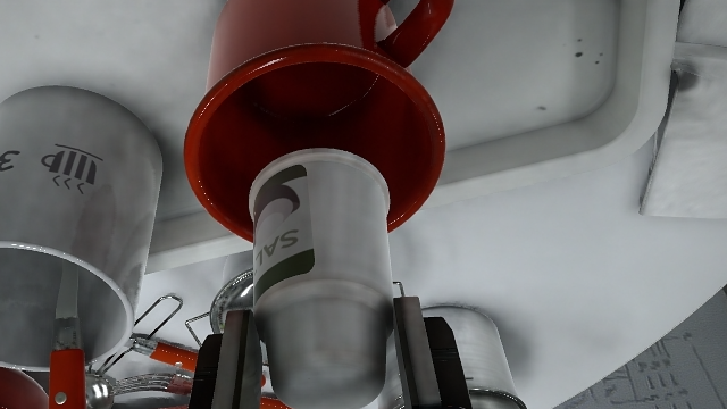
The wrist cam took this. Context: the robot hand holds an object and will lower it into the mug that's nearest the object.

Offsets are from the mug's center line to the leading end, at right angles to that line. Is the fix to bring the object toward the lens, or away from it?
Away from the lens, 3.6 mm.
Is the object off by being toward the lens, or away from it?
Toward the lens, 3.6 mm.
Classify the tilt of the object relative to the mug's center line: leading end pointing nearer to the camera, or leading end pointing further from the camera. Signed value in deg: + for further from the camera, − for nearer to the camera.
-2
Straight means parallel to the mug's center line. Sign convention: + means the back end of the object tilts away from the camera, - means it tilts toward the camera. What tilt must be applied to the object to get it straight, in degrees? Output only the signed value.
-2
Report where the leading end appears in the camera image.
(319, 200)
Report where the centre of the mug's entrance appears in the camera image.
(316, 167)
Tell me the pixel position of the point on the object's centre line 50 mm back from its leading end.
(325, 329)
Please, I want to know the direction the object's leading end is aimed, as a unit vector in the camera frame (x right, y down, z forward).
[-0.04, -0.74, 0.67]
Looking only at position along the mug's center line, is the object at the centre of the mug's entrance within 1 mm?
No
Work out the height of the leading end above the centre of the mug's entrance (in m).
0.0214 m
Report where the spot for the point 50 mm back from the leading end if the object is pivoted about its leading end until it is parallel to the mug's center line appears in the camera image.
(330, 324)
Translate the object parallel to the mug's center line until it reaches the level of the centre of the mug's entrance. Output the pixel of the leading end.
(315, 159)
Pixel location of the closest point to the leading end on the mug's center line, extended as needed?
(320, 208)
